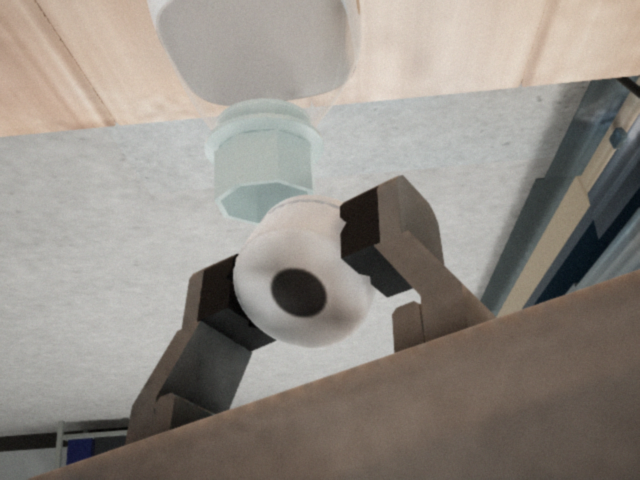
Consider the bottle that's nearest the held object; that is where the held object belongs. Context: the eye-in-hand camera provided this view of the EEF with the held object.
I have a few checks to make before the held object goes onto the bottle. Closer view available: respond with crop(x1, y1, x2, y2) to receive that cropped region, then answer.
crop(150, 60, 470, 380)
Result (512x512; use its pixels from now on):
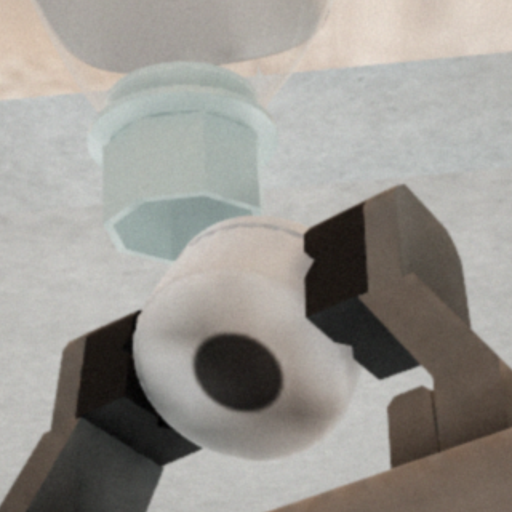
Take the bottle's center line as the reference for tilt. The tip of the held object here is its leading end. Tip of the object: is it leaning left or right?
Right.
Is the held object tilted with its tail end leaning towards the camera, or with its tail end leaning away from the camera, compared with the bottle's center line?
towards
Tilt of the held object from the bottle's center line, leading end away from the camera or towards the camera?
away
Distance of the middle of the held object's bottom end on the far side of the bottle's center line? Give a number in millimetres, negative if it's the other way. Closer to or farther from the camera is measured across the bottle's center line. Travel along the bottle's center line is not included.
-3.2
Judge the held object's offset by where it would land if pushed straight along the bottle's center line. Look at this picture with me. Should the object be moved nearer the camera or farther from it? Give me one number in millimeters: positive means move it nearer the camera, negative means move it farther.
-3.2 mm
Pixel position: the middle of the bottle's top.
(187, 230)
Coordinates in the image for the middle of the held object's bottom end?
(270, 309)
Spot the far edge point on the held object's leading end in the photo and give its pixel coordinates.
(250, 391)
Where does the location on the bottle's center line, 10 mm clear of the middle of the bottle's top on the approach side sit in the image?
(189, 289)
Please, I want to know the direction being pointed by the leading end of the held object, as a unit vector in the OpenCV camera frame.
[0.26, -0.48, 0.84]
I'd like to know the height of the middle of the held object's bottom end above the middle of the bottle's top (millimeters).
15.4 mm
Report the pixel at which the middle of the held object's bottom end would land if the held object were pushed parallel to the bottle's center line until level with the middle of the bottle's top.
(264, 217)
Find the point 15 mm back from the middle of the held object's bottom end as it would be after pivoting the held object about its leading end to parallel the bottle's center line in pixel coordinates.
(277, 405)
